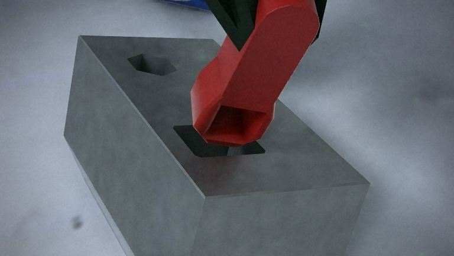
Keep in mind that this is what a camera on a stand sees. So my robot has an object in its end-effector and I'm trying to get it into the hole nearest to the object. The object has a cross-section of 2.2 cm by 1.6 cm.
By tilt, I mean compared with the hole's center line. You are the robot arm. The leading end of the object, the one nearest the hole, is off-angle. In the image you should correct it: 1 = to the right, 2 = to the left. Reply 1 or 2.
1
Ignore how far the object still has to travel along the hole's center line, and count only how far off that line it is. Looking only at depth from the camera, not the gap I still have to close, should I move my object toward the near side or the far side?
Toward the near side.
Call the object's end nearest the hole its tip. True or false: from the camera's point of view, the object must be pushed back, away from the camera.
False
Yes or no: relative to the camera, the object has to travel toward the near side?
Yes
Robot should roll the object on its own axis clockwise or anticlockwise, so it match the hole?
anticlockwise
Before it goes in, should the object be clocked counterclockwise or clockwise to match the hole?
counterclockwise
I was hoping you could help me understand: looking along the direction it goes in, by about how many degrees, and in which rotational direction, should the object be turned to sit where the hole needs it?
16.3° counterclockwise
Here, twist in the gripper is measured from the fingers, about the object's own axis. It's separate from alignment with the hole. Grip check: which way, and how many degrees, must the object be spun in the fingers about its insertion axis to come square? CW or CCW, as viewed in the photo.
CCW 11.3°
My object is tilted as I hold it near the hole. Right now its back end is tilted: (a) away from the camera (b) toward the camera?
b
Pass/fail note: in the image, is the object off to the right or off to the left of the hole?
Off to the left
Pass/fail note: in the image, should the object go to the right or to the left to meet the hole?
To the right
